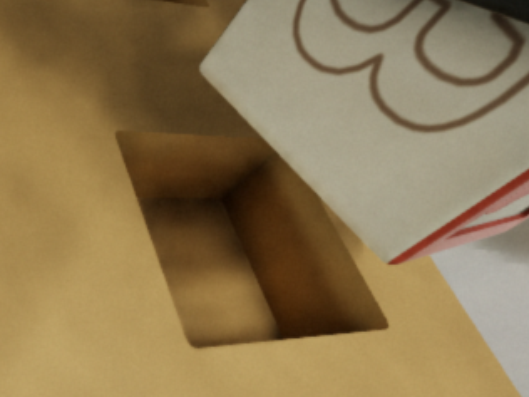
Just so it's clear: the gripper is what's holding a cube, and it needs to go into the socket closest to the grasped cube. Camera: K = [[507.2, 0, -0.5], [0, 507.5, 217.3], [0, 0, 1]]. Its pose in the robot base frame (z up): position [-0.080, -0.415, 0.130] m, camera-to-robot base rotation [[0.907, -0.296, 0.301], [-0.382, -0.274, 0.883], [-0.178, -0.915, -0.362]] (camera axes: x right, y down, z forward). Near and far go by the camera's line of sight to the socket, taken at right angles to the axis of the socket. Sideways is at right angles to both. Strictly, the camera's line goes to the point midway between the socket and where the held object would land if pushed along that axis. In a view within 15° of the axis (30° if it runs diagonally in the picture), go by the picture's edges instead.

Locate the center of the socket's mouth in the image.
(246, 225)
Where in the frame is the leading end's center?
(345, 152)
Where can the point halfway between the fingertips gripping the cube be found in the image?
(506, 10)
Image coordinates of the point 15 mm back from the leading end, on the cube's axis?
(466, 44)
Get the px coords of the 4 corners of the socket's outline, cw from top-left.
(112, 130), (285, 139), (392, 328), (189, 349)
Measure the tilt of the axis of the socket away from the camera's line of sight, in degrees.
51 degrees
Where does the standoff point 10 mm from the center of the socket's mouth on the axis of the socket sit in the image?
(298, 185)
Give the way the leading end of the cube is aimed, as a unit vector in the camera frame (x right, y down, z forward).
[-0.35, 0.64, 0.69]
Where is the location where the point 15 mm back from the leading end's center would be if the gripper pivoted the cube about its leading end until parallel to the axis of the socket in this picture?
(471, 56)
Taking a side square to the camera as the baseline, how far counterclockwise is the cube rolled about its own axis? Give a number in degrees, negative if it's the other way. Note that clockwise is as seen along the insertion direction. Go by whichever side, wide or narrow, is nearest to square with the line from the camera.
-17
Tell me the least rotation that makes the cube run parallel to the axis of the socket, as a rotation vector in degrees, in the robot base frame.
[7, -6, -7]
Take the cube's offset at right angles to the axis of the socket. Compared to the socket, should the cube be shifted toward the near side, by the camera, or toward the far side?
Toward the near side, 3.1 mm.
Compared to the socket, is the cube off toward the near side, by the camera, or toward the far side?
Toward the far side, 3.1 mm.
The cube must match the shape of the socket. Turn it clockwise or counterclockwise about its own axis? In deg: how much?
Clockwise, 12 degrees
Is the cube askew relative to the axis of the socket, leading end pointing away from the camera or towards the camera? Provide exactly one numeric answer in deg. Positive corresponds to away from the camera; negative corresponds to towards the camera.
-10
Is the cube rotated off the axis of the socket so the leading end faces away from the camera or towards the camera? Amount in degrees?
Towards, 10 degrees
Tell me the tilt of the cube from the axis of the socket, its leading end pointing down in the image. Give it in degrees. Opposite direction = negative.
5
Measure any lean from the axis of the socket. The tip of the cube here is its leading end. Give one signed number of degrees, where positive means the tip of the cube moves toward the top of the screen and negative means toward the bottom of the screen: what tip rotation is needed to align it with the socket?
5
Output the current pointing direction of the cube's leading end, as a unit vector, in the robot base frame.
[-0.30, 0.56, -0.77]
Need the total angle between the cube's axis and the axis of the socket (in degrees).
11 degrees
